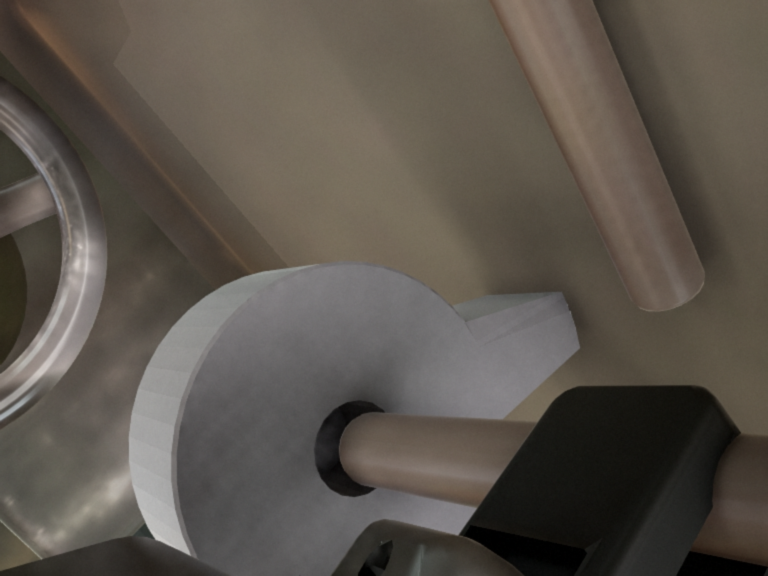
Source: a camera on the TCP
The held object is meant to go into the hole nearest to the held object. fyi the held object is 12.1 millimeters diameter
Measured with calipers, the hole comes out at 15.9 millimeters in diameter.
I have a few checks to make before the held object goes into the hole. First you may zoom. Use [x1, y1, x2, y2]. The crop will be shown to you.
[230, 276, 530, 576]
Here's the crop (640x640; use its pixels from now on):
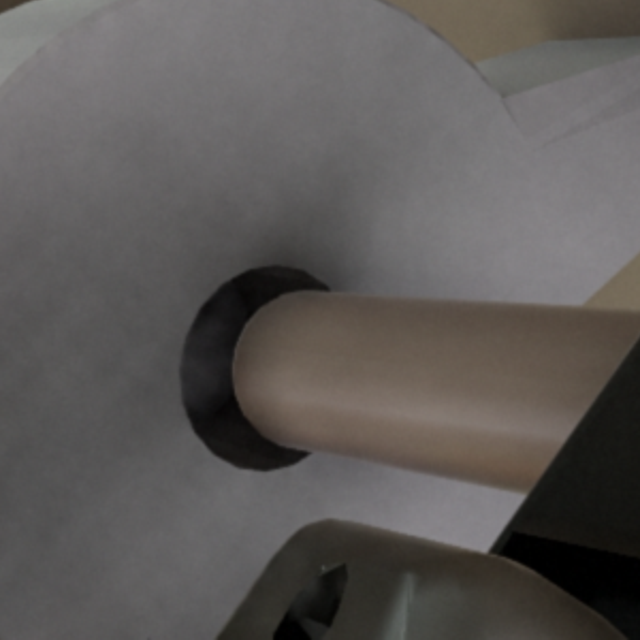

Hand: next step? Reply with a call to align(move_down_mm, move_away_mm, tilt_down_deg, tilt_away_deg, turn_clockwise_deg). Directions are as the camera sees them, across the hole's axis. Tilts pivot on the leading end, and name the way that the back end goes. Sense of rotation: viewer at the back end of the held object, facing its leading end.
align(0.4, -1.9, 3, 0, 0)
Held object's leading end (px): (294, 368)
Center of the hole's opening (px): (271, 367)
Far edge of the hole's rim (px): (354, 388)
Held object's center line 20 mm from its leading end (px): (443, 387)
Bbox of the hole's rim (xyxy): [179, 265, 356, 470]
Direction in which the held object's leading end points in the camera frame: [-0.53, 0.10, 0.84]
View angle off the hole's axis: 31°

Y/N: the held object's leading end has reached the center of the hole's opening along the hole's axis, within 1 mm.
Yes
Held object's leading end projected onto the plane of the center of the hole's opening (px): (292, 367)
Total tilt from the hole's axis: 3°
